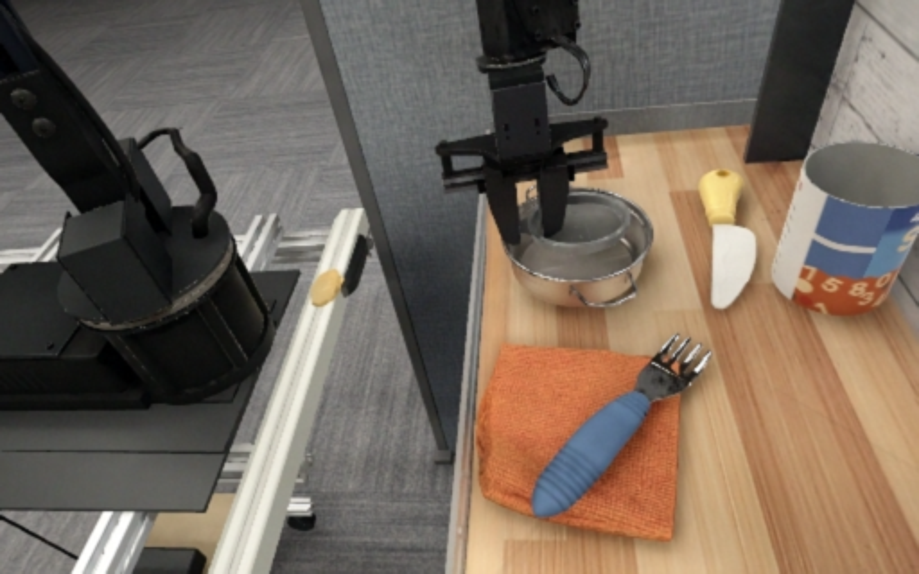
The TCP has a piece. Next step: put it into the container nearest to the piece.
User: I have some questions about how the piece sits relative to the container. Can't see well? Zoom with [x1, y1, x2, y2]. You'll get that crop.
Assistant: [400, 120, 670, 390]
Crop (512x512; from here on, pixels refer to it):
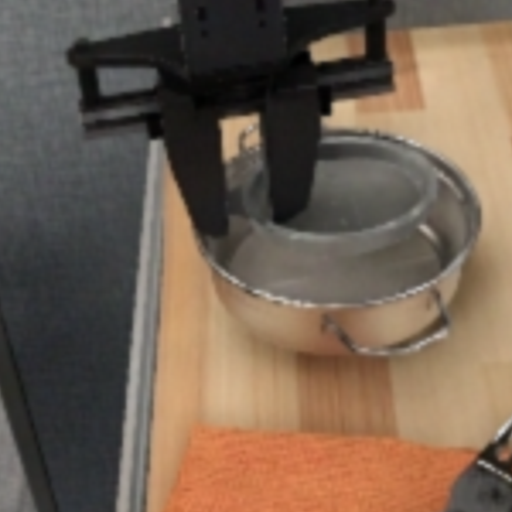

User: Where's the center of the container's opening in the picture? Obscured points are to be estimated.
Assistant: (333, 209)

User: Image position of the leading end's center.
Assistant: (338, 205)

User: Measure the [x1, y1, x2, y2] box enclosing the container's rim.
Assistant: [198, 130, 473, 302]

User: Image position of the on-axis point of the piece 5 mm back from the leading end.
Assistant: (338, 192)

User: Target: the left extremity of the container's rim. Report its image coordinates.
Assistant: (198, 212)

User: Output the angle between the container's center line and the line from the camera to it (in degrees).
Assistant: 51°

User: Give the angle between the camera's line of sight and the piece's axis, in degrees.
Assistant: 57°

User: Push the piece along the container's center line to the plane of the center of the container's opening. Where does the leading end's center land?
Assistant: (338, 219)

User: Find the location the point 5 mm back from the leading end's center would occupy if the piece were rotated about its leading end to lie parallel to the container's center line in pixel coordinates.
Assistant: (338, 193)

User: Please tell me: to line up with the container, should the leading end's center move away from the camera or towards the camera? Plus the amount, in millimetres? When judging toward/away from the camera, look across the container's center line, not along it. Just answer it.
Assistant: Away, 5.2 mm

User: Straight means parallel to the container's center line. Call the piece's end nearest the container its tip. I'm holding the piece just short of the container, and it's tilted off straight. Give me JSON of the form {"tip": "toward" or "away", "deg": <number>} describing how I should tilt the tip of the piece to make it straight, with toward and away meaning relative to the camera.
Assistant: {"tip": "away", "deg": 6}

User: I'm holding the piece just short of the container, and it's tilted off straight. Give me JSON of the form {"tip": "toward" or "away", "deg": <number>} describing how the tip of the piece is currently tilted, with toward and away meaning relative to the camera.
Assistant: {"tip": "toward", "deg": 6}

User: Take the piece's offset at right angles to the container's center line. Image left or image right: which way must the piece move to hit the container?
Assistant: Image left

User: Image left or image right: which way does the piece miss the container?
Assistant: Image right
